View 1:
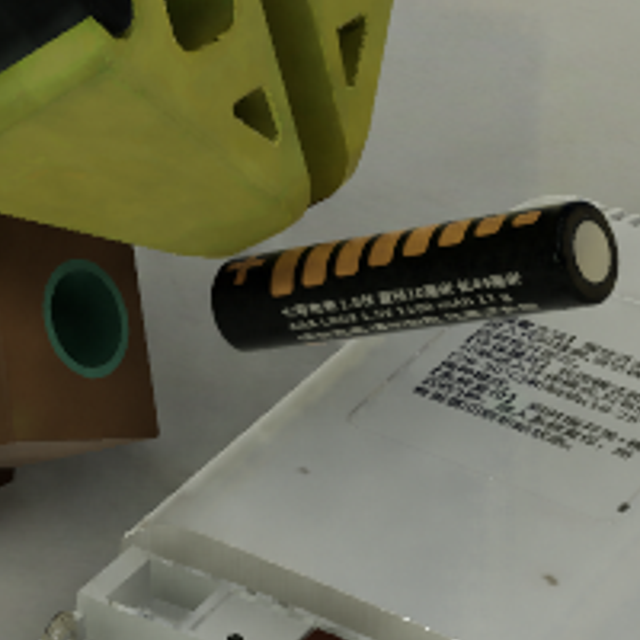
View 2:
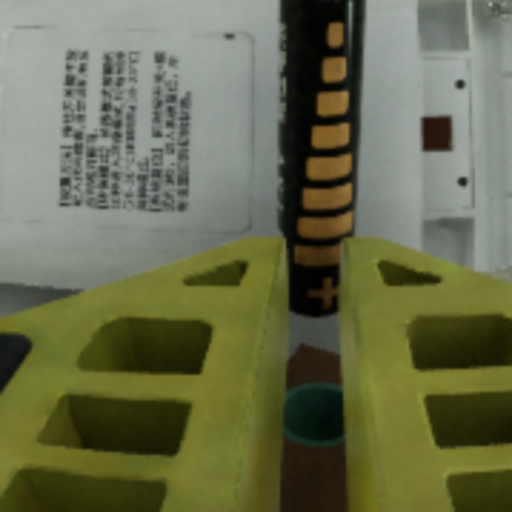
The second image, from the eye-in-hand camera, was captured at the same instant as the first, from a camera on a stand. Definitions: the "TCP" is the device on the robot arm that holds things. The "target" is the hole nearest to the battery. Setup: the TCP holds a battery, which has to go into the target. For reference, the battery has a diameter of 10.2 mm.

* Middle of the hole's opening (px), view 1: (86, 318)
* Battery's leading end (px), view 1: (231, 306)
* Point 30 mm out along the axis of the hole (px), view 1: (293, 265)
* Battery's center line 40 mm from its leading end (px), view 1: (551, 258)
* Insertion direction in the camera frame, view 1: [-0.65, 0.22, 0.72]
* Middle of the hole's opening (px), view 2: (319, 413)
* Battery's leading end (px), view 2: (314, 303)
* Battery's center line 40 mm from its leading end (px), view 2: (321, 22)
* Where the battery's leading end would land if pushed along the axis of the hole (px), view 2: (313, 399)
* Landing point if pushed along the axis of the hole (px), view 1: (101, 338)

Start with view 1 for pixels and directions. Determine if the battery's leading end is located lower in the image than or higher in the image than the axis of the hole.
Lower

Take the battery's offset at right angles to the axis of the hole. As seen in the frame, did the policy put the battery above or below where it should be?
Below

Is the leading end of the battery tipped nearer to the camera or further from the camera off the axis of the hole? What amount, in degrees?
0°

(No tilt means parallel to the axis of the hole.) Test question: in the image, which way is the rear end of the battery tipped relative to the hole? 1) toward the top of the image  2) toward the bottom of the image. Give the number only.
2

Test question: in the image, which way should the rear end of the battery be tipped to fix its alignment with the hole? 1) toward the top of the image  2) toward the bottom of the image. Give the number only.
1

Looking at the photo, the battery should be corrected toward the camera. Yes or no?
Yes

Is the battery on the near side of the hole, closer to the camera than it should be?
No
